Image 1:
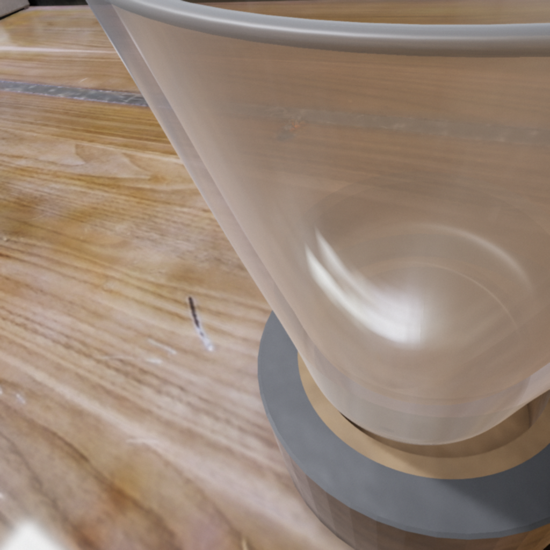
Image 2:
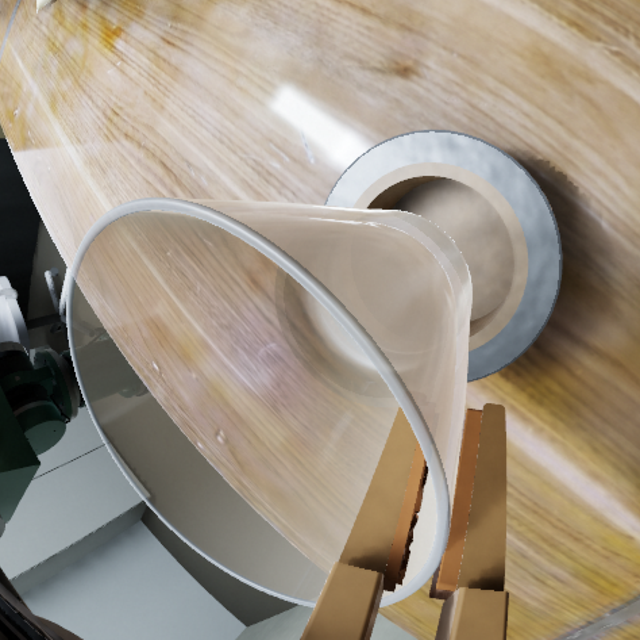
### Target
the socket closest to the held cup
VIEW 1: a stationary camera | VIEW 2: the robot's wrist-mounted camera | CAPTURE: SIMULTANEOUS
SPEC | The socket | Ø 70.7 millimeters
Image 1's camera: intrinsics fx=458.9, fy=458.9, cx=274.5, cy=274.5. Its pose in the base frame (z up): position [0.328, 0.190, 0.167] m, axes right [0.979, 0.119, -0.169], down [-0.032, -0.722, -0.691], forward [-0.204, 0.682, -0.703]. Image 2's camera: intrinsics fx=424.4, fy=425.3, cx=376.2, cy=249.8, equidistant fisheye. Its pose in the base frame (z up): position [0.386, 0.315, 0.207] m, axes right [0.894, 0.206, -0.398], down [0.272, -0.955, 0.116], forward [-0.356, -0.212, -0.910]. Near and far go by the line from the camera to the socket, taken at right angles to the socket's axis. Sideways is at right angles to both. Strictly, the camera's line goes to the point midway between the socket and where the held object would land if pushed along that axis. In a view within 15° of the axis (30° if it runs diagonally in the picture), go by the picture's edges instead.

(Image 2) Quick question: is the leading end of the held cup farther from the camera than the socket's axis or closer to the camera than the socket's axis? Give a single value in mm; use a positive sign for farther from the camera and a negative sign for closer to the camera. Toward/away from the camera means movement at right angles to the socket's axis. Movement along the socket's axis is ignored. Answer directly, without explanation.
10.4
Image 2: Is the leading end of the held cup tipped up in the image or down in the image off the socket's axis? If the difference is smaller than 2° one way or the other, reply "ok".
up
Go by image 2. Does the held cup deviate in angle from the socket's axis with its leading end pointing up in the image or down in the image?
up
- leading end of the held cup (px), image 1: [411, 340]
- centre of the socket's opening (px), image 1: [426, 346]
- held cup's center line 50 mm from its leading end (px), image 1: [433, 212]
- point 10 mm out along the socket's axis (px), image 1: [428, 327]
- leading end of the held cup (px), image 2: [396, 286]
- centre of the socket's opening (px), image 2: [428, 262]
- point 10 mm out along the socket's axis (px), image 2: [420, 266]
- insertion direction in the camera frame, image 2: [0.40, -0.12, 0.91]
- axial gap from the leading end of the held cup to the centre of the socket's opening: 15.6 mm
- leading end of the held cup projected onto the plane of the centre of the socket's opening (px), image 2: [410, 279]
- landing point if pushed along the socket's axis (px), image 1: [409, 370]
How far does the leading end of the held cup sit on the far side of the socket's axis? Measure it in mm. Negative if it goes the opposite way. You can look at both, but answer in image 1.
-9.8
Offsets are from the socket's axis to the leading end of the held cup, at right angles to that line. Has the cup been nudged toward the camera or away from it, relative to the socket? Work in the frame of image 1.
Toward it
